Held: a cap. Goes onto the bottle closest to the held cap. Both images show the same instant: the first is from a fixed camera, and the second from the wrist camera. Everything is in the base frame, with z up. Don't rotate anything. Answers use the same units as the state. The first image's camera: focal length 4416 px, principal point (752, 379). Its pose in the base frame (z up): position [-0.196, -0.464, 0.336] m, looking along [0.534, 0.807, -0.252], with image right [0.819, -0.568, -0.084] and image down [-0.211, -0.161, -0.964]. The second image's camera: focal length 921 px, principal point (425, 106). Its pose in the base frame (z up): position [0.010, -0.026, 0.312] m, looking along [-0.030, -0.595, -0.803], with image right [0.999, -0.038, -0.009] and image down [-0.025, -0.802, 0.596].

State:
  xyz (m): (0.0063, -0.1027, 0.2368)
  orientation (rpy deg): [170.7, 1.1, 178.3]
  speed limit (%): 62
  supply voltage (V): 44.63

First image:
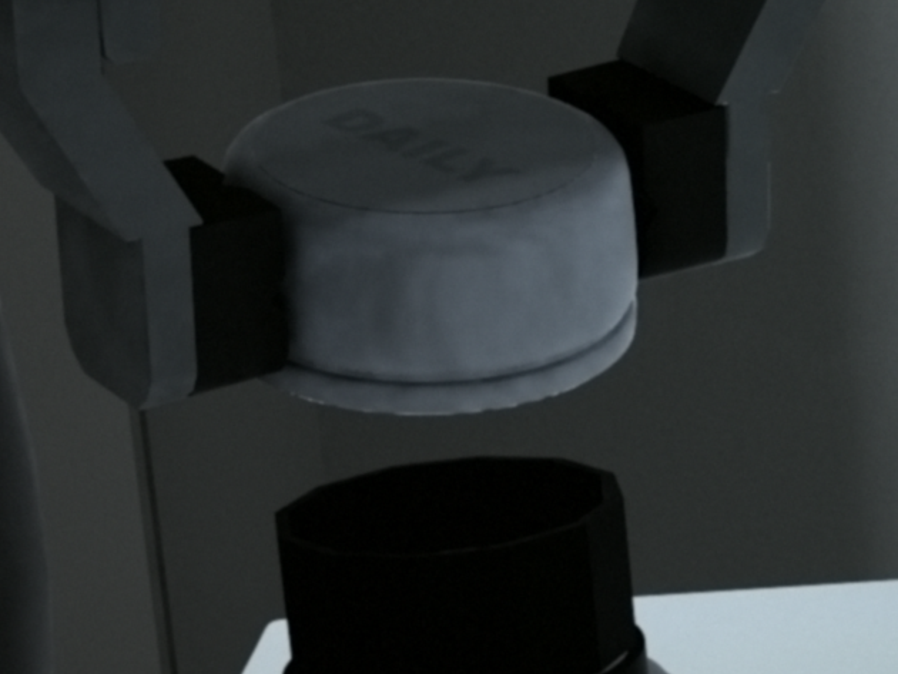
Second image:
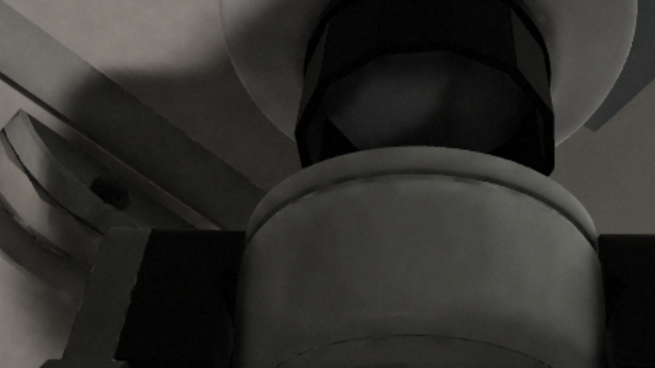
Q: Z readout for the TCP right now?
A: 0.2368 m
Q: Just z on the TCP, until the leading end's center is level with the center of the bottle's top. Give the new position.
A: (0.0063, -0.1027, 0.2187)
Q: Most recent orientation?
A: [170.7, 1.1, 178.3]
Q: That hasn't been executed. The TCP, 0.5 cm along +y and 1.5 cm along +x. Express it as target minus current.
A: (0.0150, 0.0050, 0.0000)
